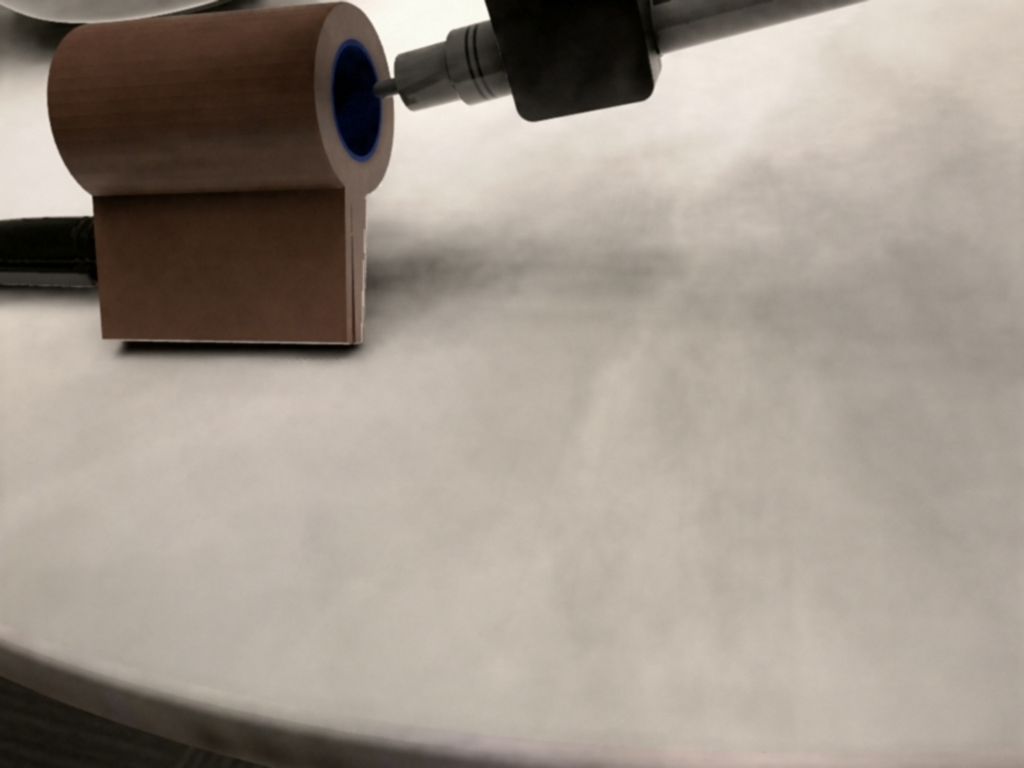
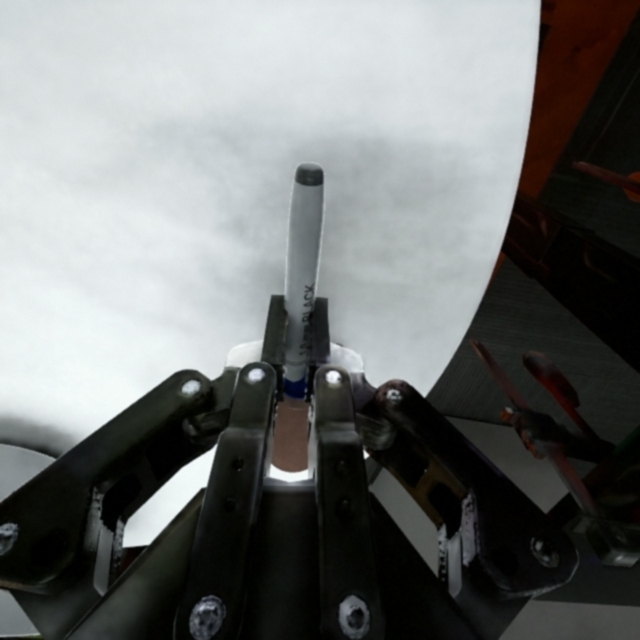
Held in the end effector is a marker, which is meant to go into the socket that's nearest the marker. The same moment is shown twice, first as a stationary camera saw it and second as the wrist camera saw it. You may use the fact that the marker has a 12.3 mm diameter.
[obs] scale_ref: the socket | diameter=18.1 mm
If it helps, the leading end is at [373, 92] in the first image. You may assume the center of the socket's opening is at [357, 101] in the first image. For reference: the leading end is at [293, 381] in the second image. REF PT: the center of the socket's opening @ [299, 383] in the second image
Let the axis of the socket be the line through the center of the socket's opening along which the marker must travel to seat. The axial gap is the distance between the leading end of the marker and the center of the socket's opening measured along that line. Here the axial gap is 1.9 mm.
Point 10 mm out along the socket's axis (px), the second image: [301, 368]
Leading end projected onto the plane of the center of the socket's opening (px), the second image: [293, 383]
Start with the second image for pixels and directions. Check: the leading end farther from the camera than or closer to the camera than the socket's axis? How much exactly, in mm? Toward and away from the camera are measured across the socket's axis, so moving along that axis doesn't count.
0 mm
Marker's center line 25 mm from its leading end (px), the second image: [296, 347]
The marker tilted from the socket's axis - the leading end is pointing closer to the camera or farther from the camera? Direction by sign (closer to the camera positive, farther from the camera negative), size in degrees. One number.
-10.6
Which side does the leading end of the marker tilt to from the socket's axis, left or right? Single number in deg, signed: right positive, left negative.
+0.3
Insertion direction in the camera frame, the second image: [-0.11, 0.82, 0.56]
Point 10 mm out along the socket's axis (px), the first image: [413, 98]
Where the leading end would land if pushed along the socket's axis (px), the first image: [363, 92]
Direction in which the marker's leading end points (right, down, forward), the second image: [-0.10, 0.70, 0.70]
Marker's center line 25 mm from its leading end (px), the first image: [508, 55]
